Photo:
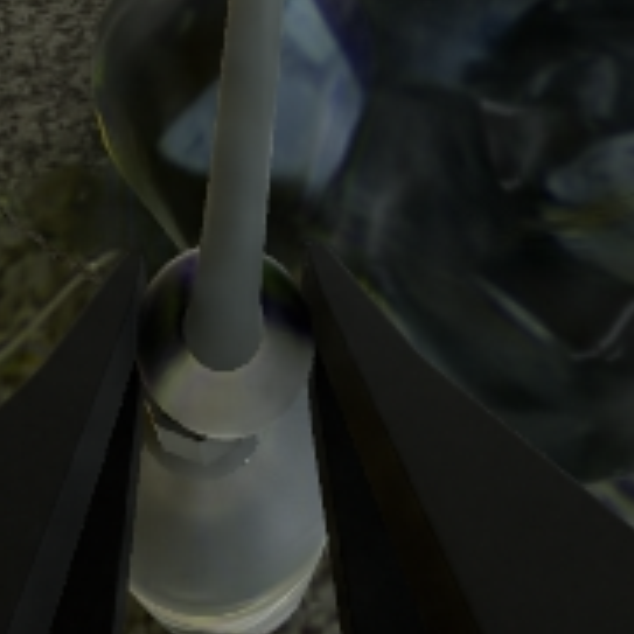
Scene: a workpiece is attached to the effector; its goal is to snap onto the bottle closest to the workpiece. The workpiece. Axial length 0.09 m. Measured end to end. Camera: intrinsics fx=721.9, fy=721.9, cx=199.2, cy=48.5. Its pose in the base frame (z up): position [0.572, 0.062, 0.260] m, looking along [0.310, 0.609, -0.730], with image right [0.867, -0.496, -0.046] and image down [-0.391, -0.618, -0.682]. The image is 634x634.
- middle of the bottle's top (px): (197, 378)
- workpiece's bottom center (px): (225, 350)
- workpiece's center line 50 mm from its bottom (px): (220, 288)
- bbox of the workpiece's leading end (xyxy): [147, 270, 303, 439]
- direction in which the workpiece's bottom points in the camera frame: [0.04, 0.49, 0.87]
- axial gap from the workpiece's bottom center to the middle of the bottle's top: 11.5 mm
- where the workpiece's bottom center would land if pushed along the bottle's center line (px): (226, 375)
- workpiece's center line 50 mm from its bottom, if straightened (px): (216, 178)
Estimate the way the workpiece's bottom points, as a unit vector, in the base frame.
[0.12, 0.21, -0.97]
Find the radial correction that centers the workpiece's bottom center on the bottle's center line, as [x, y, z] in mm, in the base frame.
[-4.6, 2.2, 0.0]
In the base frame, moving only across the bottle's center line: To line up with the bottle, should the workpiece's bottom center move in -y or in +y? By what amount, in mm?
+y, 2.2 mm
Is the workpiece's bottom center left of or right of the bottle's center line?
right
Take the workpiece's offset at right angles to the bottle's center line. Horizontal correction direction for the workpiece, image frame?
left
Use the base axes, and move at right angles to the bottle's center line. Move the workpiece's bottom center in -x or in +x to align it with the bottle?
-x
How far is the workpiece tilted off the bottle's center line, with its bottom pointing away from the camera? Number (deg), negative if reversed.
13.8
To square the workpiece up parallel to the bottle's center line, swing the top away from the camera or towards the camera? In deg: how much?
away, 13.8 degrees
